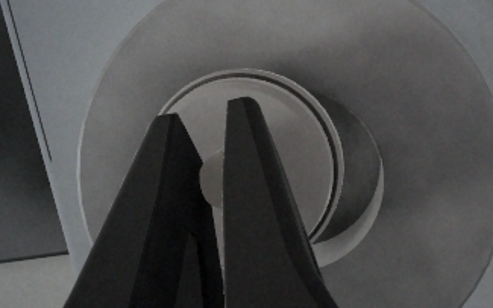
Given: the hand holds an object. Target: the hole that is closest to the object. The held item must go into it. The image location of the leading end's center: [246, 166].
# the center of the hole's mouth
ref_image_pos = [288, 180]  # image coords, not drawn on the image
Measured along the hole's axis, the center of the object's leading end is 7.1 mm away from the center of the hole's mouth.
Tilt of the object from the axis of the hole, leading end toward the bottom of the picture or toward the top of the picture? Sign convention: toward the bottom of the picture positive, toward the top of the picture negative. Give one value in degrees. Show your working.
Leading end at [246, 166]
20 mm back along its center line: [224, 183]
If it were straight, that would be at [228, 198]
The difference has a component of 15.2 px toward the top of the picture
At about 7.57 px/mm, that's 15.2 / 7.57 = 2.0 mm
Its rear end leans asin(2.0 / 20) = 6° that way, so its leading end points toward the bottom of the picture
Final answer: 6

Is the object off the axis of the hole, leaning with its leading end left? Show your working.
Leading end at [246, 166]
20 mm back along its center line: [224, 183]
If it were straight, that would be at [228, 198]
The difference has a component of 4.5 px left
At about 7.68 px/mm, that's 4.5 / 7.68 = 0.6 mm
Its rear end leans asin(0.6 / 20) = 2° that way, so its leading end points right
Final answer: no

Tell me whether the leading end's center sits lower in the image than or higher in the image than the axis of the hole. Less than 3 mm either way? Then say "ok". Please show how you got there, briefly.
Leading end at [246, 166], hole at [288, 180]
Gap along the axis ≈ 7.1 mm
Pushed straight in, it lands at [251, 157]
Its miss has a component of 22.5 px toward the top of the picture
Scale that way ≈ 6.16 px/mm
Offset = 22.5 / 6.16 = 3.7 mm
Final answer: higher

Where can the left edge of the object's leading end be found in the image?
[150, 164]

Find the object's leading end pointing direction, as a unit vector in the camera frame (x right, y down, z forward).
[0.10, -0.03, 0.99]

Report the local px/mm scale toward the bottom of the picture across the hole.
6.1

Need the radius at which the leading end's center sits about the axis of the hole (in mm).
7.0
